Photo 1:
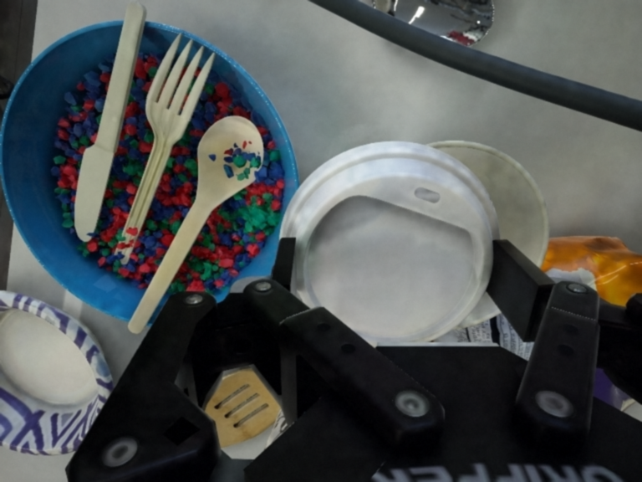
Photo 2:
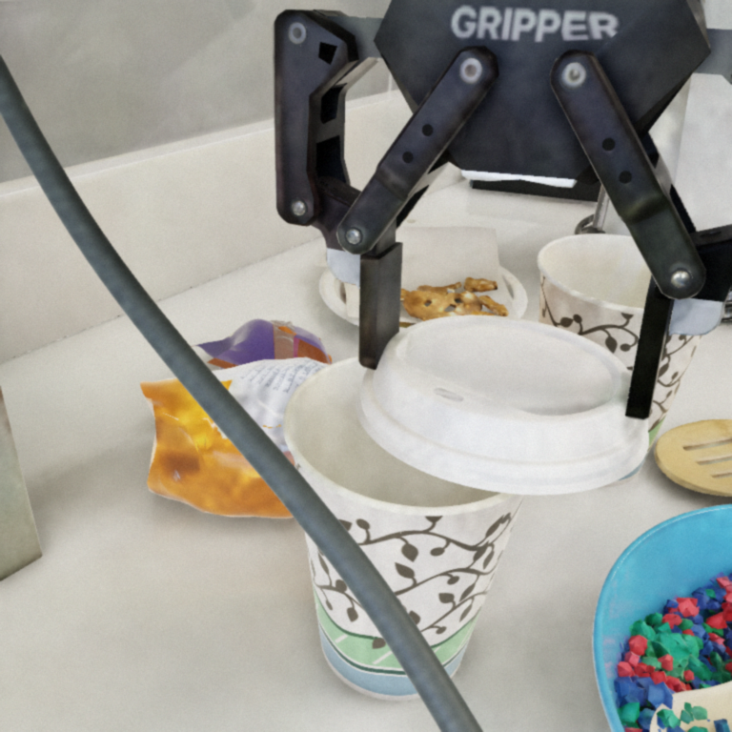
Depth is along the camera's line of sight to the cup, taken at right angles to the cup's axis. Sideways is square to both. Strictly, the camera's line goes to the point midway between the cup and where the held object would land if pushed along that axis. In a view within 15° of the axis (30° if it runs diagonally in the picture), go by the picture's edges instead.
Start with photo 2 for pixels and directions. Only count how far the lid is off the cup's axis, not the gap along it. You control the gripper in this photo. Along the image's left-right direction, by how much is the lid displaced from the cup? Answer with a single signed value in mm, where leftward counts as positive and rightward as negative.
-26 mm
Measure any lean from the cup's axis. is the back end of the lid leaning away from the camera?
yes
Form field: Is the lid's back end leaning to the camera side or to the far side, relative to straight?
The back end leans 6° to the far side.
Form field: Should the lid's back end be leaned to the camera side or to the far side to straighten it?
The back end should be leaned 6° to the camera side.
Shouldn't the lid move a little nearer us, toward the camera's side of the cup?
No
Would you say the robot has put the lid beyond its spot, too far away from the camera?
No
